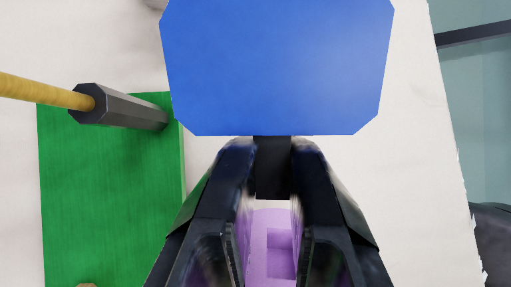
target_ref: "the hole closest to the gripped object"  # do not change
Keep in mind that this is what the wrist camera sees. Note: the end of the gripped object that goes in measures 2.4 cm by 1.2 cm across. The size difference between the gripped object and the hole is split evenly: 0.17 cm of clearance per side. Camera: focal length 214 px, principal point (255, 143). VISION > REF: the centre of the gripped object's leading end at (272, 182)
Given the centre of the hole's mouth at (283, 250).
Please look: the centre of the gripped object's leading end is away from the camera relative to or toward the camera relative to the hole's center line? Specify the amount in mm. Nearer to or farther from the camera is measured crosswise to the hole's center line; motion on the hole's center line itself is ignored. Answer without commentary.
away, 0.3 mm
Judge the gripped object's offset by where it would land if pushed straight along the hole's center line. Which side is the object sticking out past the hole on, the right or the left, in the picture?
left
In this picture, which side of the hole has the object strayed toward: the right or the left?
It has strayed toward the left.
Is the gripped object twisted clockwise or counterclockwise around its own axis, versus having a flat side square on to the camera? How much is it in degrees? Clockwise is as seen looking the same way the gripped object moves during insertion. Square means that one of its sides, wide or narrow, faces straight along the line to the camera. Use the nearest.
clockwise, 1°
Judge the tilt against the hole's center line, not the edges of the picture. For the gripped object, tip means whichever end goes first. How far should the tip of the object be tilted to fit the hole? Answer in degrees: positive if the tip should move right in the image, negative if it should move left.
-5°
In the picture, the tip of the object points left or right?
right
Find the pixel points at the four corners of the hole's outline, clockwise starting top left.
(267, 227), (297, 230), (305, 281), (265, 277)
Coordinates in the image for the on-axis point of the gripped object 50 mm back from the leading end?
(271, 46)
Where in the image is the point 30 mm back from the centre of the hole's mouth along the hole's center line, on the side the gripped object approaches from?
(291, 193)
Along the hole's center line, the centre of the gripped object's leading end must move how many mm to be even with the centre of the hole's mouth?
33.8 mm
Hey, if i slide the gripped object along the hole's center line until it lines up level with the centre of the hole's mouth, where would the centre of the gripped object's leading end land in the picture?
(266, 247)
